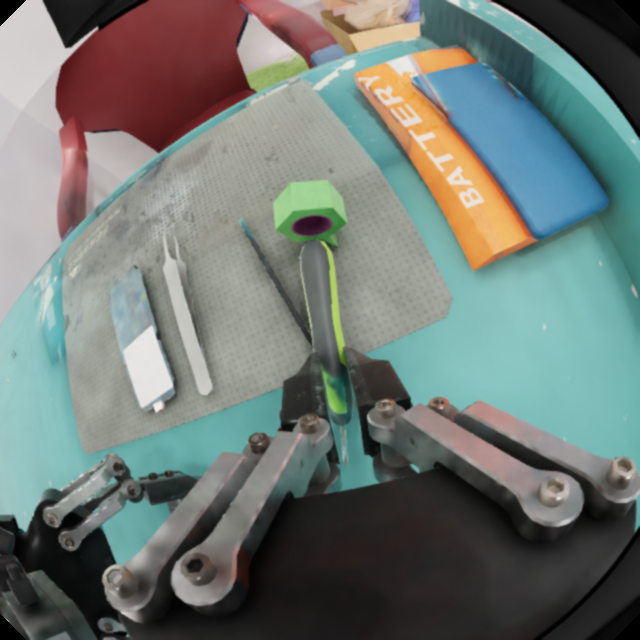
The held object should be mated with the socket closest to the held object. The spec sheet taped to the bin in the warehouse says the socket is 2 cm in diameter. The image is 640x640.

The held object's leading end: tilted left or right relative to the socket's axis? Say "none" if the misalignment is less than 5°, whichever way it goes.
none

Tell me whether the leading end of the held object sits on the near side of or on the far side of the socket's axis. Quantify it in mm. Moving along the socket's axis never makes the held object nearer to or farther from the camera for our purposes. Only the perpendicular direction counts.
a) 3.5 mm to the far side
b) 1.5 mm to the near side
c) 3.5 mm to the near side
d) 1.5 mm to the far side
a

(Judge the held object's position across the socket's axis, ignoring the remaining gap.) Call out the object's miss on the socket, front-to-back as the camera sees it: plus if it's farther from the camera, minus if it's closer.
+3.5 mm

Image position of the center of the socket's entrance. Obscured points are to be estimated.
[311, 226]

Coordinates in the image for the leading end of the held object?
[314, 243]

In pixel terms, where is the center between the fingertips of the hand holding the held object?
[330, 354]

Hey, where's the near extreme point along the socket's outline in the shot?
[310, 216]

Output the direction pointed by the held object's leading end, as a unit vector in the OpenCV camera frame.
[-0.14, -0.97, 0.20]

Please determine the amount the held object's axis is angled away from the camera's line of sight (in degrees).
64°

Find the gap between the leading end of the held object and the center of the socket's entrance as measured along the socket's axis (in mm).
9.1 mm

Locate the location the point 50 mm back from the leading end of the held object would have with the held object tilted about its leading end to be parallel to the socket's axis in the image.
[327, 336]

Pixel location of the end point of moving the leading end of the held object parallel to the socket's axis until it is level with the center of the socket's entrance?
[312, 229]

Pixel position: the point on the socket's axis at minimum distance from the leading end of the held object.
[313, 240]

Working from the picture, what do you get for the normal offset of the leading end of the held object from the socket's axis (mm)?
3.5 mm
